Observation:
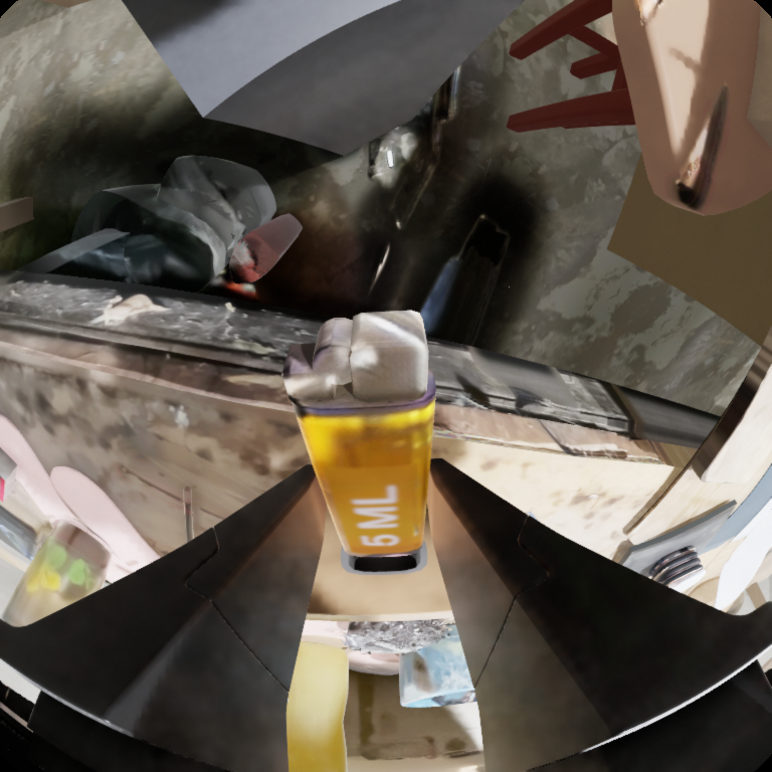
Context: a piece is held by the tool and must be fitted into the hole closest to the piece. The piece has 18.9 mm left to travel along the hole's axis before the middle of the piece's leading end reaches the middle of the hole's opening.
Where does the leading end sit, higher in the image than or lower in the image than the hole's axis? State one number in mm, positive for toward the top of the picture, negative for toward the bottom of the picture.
-0.1
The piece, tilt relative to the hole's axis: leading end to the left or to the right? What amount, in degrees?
Right, 1 degree
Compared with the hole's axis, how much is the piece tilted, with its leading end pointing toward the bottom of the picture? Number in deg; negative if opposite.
+7
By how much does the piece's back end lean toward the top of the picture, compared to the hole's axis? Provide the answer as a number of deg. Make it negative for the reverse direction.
+7
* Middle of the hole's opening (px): (383, 555)
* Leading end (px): (383, 542)
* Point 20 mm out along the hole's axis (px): (382, 540)
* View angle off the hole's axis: 14 degrees
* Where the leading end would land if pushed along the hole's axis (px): (384, 555)
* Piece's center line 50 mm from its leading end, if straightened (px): (376, 477)
